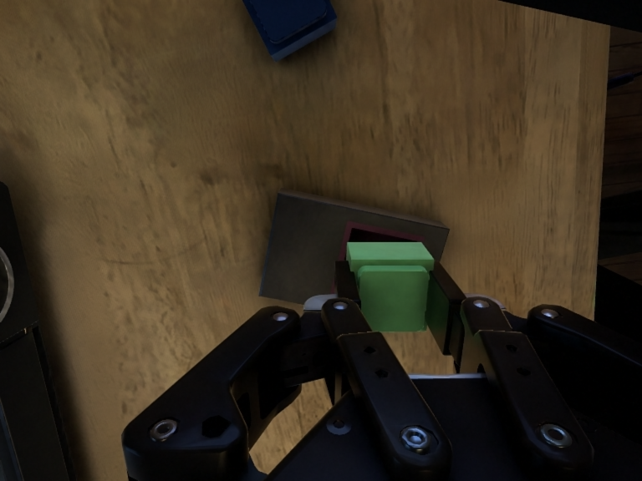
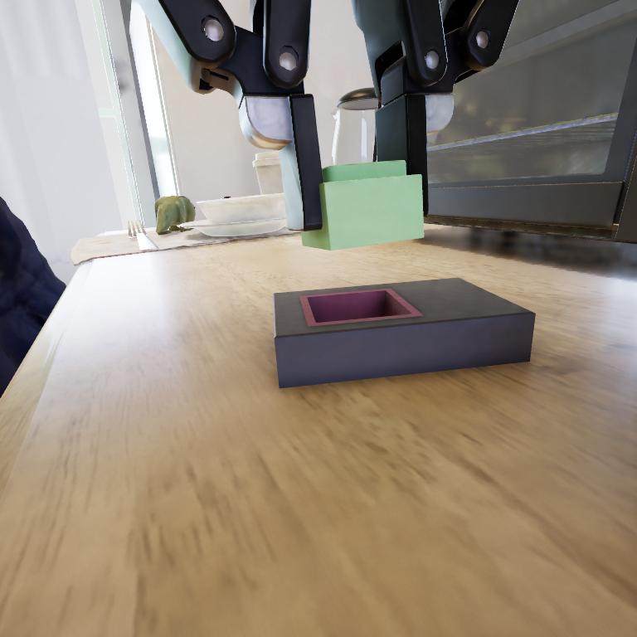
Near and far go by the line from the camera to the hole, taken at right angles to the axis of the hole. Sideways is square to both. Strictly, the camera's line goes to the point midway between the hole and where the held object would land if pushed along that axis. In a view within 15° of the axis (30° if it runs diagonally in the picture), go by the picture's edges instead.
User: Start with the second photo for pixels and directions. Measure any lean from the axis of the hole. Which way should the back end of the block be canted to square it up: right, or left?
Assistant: It should be canted right.
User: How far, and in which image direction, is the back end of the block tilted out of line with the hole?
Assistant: 3.0° to the left
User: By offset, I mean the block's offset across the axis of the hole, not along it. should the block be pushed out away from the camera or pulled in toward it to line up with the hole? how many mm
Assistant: pushed out away from the camera, 2.6 mm
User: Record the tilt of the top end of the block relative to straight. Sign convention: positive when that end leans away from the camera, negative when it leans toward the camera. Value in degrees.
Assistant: 3.0°
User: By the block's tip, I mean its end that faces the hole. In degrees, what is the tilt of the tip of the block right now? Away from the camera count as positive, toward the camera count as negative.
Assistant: -3.0°
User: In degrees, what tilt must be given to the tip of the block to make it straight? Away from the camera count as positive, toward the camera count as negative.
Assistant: +3.0°
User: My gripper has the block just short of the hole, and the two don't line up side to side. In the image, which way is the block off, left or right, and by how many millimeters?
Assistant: Right, 2.0 mm
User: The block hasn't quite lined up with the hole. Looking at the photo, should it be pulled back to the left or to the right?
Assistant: It should be pulled back to the left.
